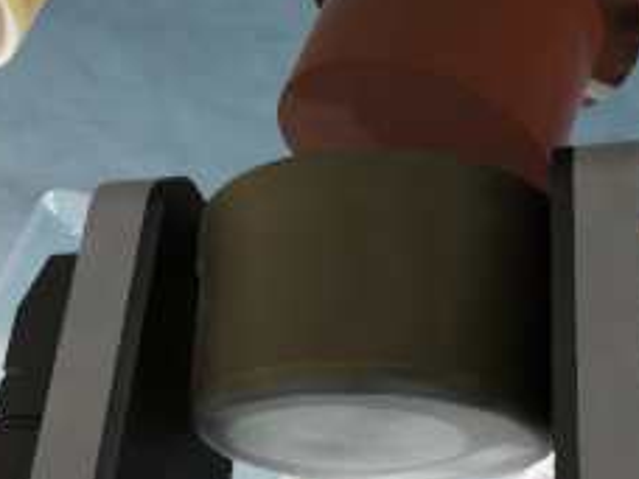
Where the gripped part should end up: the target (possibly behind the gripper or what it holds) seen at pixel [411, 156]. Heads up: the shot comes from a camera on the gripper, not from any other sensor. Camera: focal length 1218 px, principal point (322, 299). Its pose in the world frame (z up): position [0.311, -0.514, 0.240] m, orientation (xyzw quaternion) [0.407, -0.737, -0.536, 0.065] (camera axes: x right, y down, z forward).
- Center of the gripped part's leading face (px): (384, 237)
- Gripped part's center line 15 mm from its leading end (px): (376, 408)
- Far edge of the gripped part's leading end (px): (356, 305)
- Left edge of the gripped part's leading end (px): (200, 217)
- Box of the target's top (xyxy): [277, 58, 553, 238]
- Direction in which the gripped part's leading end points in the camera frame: [0.06, -0.92, 0.39]
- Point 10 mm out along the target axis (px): (374, 251)
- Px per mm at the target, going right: 11.5
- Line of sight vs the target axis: 58 degrees
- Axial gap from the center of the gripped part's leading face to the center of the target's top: 8.5 mm
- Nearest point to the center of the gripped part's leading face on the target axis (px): (380, 236)
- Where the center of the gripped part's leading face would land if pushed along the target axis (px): (415, 157)
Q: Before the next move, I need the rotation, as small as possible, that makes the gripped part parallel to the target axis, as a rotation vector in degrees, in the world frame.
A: [-9, 14, 0]
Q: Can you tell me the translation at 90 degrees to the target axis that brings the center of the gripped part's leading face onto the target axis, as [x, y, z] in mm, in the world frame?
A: [0.3, 0.3, 0.0]
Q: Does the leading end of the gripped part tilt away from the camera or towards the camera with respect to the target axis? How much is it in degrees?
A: Towards, 1 degree
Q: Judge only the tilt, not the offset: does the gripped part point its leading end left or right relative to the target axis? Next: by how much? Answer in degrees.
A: Left, 17 degrees
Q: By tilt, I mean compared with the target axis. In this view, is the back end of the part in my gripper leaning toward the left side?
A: No
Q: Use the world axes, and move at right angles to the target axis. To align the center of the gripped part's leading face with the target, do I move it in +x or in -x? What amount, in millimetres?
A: +x, 0.3 mm
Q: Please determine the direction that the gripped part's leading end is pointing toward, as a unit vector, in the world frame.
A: [0.24, 0.16, -0.96]
